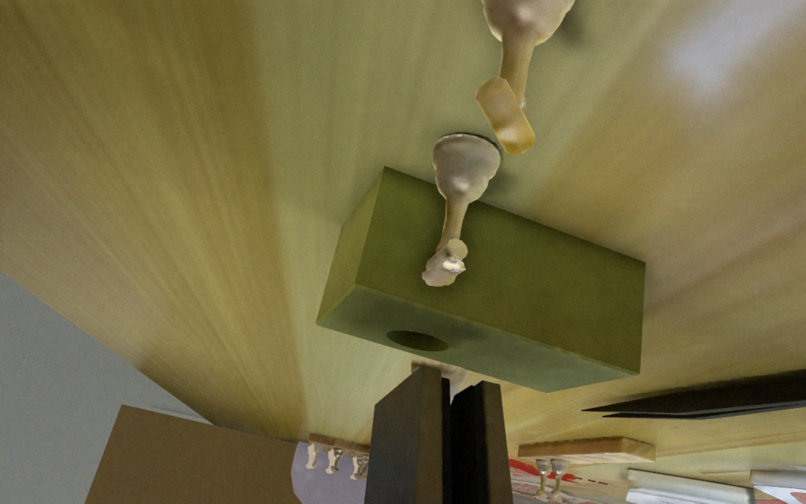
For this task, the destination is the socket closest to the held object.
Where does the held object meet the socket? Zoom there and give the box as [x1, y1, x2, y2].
[330, 260, 520, 450]
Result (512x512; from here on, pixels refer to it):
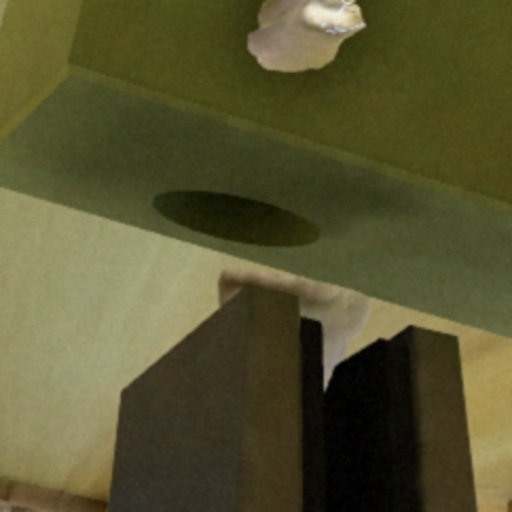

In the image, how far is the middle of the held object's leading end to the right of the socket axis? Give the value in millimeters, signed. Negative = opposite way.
6

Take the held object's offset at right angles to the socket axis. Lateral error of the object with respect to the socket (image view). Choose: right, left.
Right

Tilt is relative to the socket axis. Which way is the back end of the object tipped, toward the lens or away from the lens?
Away from the lens

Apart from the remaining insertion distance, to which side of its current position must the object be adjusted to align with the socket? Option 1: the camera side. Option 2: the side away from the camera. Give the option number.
2

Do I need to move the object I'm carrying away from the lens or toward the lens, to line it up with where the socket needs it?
I need to move it away from the lens.

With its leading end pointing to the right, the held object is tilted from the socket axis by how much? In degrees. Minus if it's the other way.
-1
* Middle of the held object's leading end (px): (295, 285)
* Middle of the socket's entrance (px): (235, 219)
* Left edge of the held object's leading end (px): (219, 270)
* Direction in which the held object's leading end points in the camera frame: [0.19, -0.94, 0.28]
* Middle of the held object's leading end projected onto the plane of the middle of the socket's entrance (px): (306, 224)
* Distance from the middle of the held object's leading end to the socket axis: 6 mm
